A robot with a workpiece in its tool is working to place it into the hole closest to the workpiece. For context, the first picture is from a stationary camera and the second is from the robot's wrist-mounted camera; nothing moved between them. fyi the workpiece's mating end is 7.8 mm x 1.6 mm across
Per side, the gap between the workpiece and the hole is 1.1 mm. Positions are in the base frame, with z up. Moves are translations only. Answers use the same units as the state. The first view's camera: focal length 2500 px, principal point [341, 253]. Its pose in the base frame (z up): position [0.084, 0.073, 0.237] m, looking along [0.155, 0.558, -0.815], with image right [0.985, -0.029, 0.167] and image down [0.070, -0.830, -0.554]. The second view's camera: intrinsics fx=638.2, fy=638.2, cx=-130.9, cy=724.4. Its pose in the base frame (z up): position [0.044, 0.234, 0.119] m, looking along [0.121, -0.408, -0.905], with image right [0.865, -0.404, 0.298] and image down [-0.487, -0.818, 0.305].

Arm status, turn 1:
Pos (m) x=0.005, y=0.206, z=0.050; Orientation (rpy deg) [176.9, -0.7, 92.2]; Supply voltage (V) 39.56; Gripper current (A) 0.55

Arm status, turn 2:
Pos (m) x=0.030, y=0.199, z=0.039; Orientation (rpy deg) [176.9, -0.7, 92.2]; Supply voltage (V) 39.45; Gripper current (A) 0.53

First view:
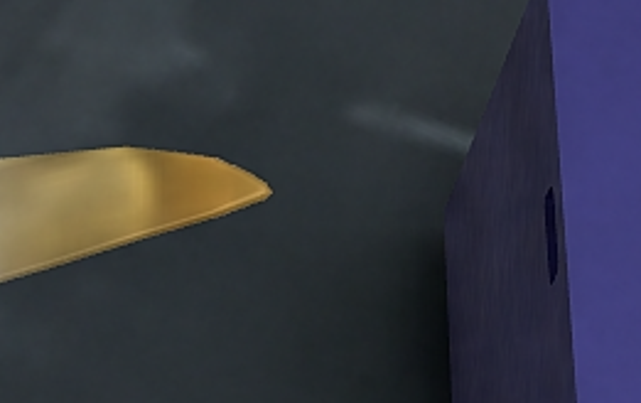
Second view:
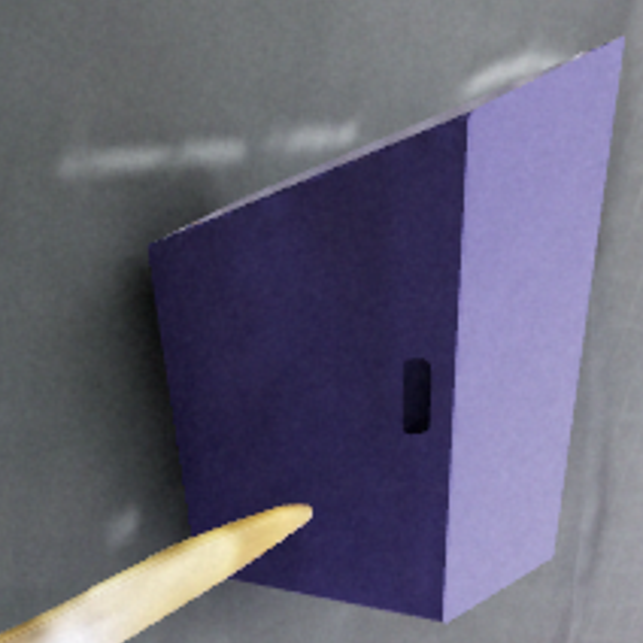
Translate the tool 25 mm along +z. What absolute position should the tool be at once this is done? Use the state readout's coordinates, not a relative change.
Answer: x=0.030, y=0.199, z=0.064
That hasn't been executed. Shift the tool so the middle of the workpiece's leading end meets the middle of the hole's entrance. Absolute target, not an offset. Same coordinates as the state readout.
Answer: x=0.058, y=0.202, z=0.031
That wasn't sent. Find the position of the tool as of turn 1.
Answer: x=0.005, y=0.206, z=0.050
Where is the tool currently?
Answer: x=0.030, y=0.199, z=0.039
